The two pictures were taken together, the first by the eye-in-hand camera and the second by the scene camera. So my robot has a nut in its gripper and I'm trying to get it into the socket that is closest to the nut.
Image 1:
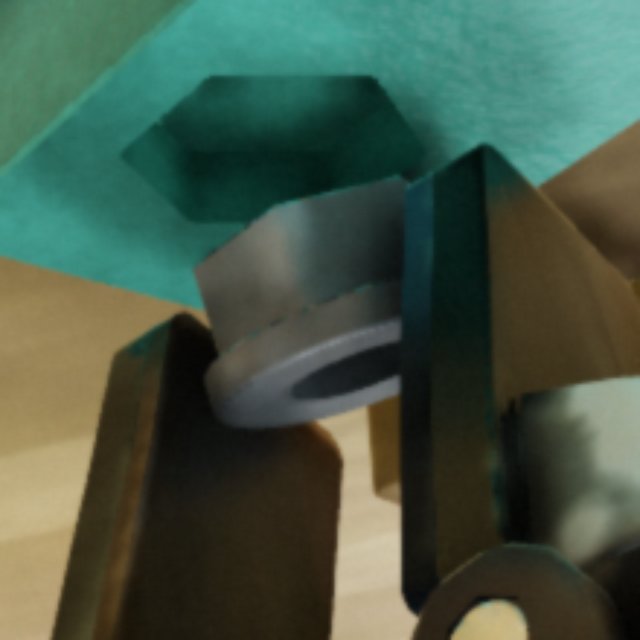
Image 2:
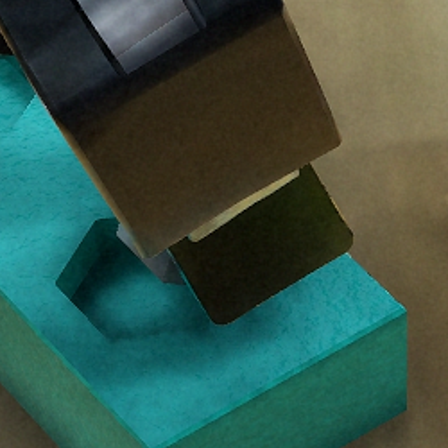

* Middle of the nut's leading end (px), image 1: [316, 234]
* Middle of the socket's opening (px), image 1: [275, 154]
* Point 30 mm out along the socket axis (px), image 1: [314, 525]
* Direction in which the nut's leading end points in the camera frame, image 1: [-0.30, -0.83, 0.48]
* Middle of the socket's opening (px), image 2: [150, 274]
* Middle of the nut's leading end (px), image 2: [195, 244]
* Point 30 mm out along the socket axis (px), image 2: [140, 113]
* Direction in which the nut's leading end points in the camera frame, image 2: [-0.17, 0.80, 0.58]
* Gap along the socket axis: 4.4 mm
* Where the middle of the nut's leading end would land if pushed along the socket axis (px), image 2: [196, 267]
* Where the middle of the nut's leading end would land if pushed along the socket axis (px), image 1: [310, 187]

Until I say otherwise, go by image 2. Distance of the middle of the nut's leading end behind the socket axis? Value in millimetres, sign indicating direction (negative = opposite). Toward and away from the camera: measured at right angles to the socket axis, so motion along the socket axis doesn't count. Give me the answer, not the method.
+0.9

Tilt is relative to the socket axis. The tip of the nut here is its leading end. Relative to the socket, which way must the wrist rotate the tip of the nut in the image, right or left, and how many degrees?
Right, 13 degrees

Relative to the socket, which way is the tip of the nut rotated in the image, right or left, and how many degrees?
Left, 13 degrees

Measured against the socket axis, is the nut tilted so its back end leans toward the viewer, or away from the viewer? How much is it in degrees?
9° away

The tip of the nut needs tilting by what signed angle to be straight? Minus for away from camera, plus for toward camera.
-9°

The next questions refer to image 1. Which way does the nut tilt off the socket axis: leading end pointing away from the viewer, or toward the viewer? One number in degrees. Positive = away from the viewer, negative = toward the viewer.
-11
